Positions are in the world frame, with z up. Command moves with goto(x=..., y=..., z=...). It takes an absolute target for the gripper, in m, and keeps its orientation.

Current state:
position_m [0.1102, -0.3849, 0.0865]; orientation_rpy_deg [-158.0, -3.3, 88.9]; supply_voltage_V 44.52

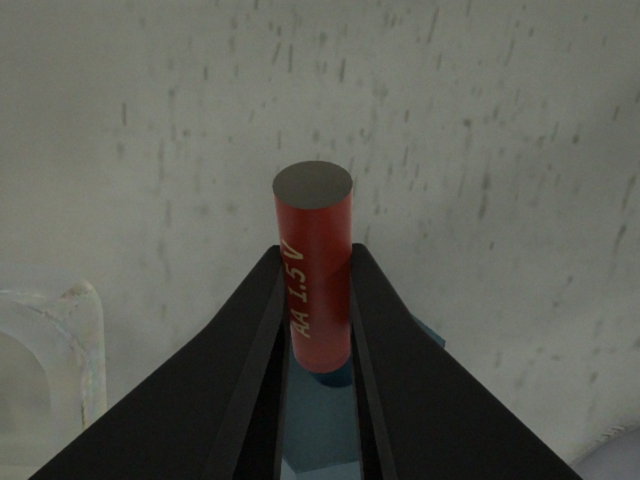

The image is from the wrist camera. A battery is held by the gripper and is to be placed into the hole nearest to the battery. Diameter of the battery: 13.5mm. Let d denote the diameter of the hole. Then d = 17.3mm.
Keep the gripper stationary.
goto(x=0.1102, y=-0.3849, z=0.0865)
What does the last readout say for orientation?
[-158.0, -3.3, 88.9]
